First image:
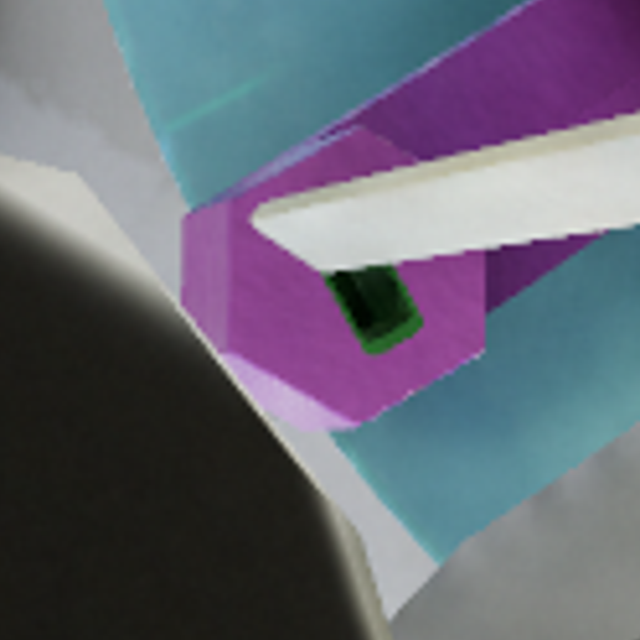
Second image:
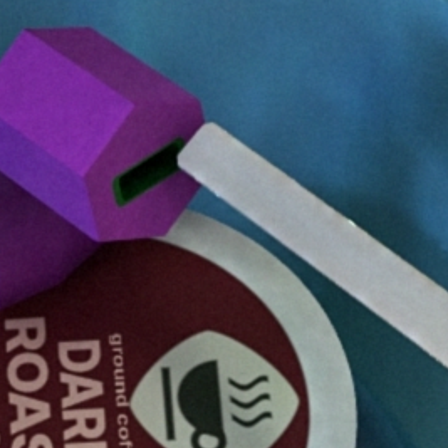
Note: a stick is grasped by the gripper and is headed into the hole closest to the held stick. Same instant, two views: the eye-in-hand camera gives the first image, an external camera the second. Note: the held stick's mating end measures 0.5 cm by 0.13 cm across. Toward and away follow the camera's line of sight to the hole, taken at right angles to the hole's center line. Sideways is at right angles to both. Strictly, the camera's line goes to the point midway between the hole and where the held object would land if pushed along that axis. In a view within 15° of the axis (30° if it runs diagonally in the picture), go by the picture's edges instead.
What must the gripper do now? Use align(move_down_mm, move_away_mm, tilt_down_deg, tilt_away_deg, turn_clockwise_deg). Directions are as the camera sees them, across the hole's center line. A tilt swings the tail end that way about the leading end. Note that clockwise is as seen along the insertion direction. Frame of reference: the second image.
align(4.2, 0.3, -2, 0, 27)
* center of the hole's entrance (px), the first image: (360, 275)
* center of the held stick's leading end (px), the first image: (293, 238)
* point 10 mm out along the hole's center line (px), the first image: (398, 266)
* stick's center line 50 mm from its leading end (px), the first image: (553, 194)
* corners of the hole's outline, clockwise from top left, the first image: (304, 232), (352, 204), (415, 317), (367, 345)
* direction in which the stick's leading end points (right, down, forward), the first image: [-0.38, 0.14, 0.92]
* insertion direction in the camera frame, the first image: [-0.34, 0.15, 0.93]
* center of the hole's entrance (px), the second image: (150, 172)
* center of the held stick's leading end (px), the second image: (194, 143)
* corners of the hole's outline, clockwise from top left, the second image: (117, 178), (176, 141), (182, 165), (123, 203)
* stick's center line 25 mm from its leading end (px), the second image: (376, 280)
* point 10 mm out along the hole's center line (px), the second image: (221, 221)
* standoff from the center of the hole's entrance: 3 mm
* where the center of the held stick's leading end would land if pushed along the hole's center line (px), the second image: (176, 130)
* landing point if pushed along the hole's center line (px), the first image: (284, 240)
